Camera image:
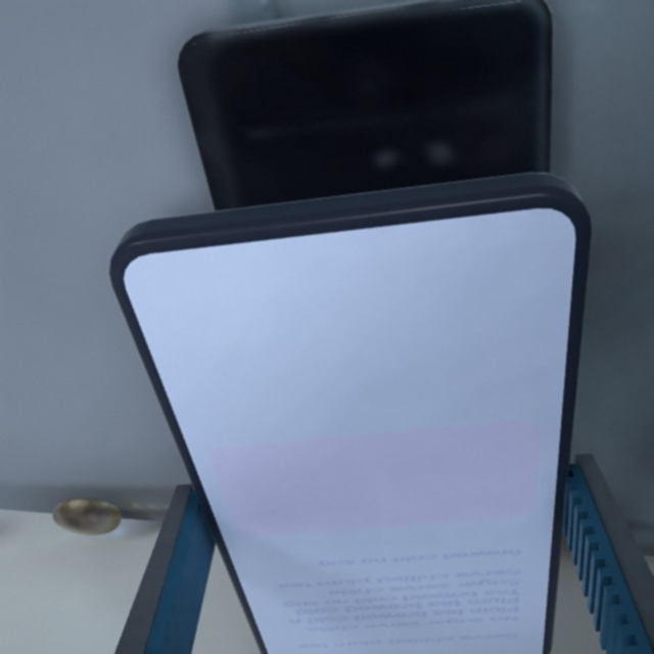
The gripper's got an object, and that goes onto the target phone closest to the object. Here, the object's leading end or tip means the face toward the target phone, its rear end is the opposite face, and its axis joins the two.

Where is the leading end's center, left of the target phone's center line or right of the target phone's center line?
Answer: Left
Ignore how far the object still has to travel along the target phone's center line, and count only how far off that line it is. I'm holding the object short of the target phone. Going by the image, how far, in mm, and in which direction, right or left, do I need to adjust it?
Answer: 6.6 mm, right
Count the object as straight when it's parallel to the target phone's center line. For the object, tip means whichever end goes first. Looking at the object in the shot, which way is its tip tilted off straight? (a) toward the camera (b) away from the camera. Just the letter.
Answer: a
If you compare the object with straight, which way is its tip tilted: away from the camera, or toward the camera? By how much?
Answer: Toward the camera, 5 degrees
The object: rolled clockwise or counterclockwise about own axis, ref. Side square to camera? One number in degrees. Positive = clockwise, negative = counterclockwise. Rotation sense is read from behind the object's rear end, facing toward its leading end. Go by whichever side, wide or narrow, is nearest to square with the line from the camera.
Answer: -4
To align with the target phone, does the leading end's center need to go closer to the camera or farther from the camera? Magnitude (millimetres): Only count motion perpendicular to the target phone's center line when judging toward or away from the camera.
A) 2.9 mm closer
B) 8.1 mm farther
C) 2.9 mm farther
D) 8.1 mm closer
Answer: D
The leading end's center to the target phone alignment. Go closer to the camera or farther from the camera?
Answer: Closer
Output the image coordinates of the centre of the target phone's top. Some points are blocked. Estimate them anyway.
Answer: (398, 349)
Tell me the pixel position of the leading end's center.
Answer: (380, 484)
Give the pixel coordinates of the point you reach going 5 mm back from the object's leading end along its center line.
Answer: (381, 502)
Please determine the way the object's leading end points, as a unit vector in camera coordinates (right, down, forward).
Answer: [0.02, -0.61, 0.79]
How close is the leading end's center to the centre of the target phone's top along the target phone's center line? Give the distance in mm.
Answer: 43.4 mm
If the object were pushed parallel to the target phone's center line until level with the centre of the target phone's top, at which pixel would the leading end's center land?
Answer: (376, 374)
